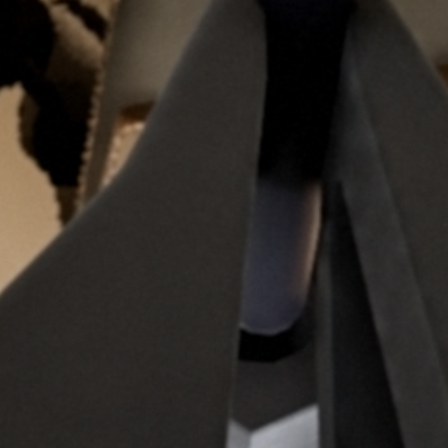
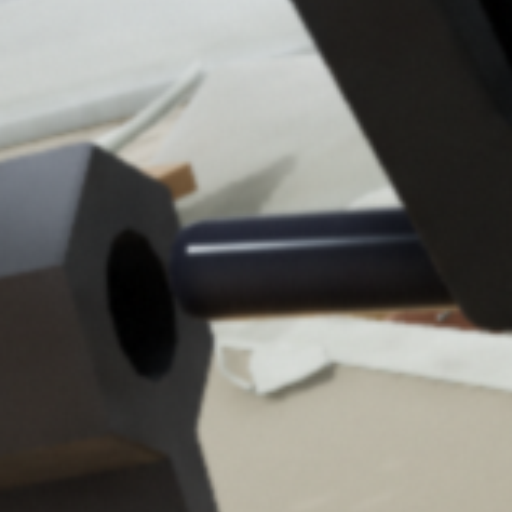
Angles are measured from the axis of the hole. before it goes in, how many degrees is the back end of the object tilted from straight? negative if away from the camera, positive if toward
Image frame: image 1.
-8°
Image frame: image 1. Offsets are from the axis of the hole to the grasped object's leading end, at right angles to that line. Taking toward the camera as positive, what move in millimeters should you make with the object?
-1.8 mm
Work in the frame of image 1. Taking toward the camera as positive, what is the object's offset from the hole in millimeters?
1.8 mm
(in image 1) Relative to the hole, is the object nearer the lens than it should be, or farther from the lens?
Nearer
